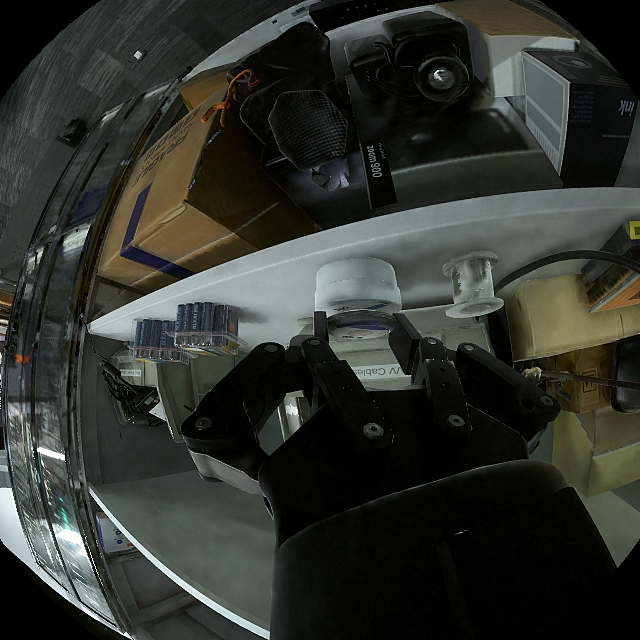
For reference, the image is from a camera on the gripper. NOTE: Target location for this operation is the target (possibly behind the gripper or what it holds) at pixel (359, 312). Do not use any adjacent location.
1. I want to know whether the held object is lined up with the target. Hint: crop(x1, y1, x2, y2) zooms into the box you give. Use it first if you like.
crop(240, 220, 440, 420)
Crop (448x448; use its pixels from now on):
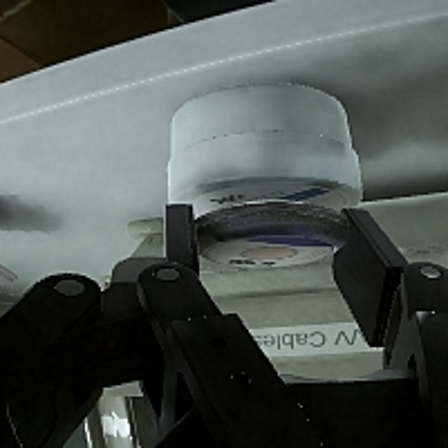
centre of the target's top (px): (267, 207)
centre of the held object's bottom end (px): (267, 214)
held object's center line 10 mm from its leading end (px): (269, 251)
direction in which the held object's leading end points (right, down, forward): [0.00, -0.96, 0.28]
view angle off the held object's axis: 73 deg
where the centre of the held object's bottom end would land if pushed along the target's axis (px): (265, 187)

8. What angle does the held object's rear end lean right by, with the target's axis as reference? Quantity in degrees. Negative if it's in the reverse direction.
-1

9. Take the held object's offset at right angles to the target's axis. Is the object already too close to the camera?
Yes

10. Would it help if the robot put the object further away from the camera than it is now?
Yes

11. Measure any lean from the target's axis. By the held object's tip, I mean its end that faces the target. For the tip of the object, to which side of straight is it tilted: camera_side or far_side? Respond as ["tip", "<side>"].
["tip", "far_side"]

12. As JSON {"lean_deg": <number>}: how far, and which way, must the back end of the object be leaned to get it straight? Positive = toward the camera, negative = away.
{"lean_deg": -2}

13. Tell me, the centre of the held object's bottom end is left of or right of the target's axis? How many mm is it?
left, 0.1 mm
